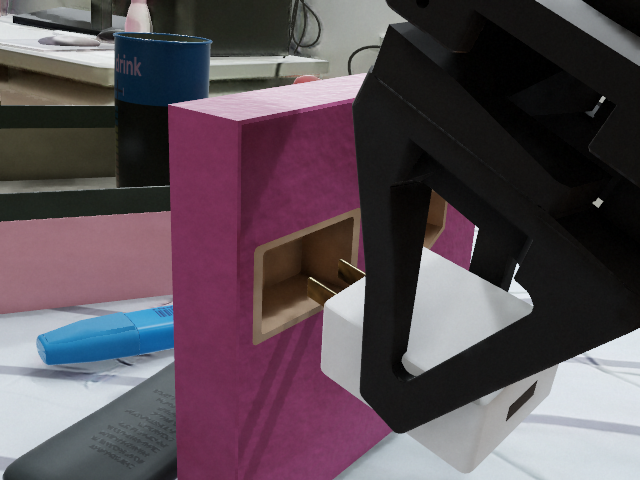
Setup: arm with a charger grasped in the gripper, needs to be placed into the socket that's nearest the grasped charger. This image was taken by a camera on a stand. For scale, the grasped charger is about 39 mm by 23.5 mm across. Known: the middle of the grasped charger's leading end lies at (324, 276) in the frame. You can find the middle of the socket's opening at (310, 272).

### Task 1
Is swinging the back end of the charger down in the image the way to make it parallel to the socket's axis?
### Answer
No

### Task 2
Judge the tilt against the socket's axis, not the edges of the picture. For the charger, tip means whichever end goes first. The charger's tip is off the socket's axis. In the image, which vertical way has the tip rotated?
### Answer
Up

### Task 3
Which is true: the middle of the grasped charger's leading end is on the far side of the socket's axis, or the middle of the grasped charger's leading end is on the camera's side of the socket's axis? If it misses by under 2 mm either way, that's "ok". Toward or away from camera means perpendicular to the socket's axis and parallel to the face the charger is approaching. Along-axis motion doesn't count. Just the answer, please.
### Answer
Far side

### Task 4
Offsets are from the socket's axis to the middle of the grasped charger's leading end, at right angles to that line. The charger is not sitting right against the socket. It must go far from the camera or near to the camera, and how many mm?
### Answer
Near to the camera, by 5.2 mm.

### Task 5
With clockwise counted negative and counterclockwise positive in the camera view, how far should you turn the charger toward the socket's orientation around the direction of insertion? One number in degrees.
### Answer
-11°

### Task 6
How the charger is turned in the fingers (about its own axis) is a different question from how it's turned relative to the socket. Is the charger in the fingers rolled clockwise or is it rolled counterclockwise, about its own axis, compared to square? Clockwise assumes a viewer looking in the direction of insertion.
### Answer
Counterclockwise

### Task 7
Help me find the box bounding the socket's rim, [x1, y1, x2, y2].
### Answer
[261, 215, 354, 335]

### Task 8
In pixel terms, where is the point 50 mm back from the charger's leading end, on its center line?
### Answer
(469, 367)

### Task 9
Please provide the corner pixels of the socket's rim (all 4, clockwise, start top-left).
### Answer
(263, 251), (354, 215), (349, 290), (261, 335)

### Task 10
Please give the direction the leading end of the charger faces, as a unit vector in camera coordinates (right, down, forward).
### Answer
[-0.72, -0.42, 0.56]

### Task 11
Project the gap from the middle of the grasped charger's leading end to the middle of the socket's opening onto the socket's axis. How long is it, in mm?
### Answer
1.5 mm

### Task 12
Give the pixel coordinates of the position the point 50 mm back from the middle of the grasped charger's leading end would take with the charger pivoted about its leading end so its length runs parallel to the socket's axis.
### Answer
(483, 334)

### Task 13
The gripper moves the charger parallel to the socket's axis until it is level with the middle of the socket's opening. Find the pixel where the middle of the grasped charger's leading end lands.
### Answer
(320, 275)

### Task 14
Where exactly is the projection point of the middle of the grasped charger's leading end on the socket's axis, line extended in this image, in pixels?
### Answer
(314, 274)
